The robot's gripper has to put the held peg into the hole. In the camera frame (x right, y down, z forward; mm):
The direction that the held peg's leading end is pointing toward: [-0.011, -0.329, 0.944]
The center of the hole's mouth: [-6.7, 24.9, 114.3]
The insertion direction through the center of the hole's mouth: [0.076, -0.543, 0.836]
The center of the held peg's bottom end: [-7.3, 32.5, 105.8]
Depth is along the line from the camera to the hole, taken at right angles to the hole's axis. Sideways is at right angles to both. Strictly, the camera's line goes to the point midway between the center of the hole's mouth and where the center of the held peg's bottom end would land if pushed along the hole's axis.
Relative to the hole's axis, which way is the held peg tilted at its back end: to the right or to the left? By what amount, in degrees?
3 degrees right
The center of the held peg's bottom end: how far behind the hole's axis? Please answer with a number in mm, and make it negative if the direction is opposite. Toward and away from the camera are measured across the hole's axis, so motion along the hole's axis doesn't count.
2
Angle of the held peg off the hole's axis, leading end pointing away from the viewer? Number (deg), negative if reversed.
14
